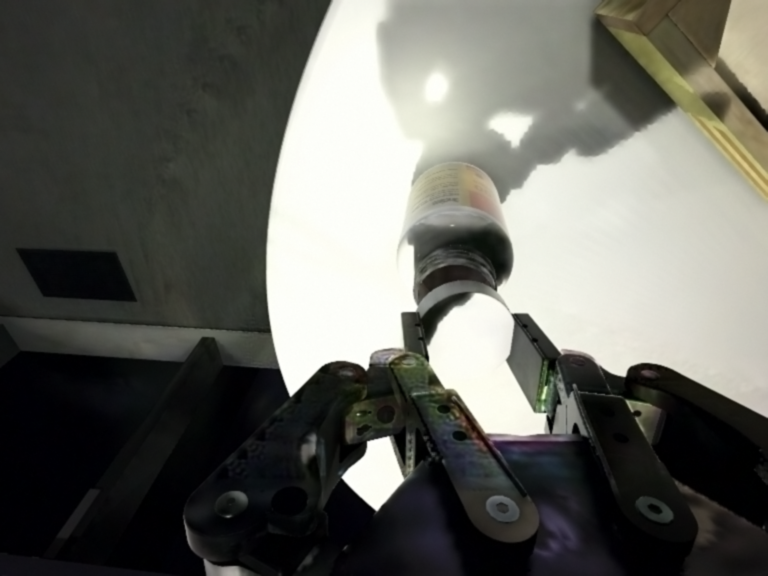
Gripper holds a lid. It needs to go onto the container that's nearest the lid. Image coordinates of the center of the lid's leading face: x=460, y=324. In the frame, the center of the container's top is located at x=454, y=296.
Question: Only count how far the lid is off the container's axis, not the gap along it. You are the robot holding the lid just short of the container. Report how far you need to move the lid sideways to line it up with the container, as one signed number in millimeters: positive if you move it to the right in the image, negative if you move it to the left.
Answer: -2 mm
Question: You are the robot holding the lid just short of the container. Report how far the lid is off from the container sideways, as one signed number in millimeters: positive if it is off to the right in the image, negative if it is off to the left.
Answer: +2 mm
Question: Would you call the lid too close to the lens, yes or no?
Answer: No
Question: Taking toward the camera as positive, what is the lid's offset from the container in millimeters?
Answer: -4 mm
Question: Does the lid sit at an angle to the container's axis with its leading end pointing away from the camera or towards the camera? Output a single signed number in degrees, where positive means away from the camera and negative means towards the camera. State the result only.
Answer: 12
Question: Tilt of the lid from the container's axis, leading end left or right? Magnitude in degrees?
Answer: 9 degrees left
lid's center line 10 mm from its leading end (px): x=465, y=336
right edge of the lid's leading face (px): x=509, y=320
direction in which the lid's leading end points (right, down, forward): [-0.01, -0.39, 0.92]
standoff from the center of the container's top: 14 mm
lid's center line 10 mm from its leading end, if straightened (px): x=461, y=341
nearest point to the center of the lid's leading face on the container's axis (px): x=455, y=316
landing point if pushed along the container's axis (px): x=459, y=303
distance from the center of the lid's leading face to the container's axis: 5 mm
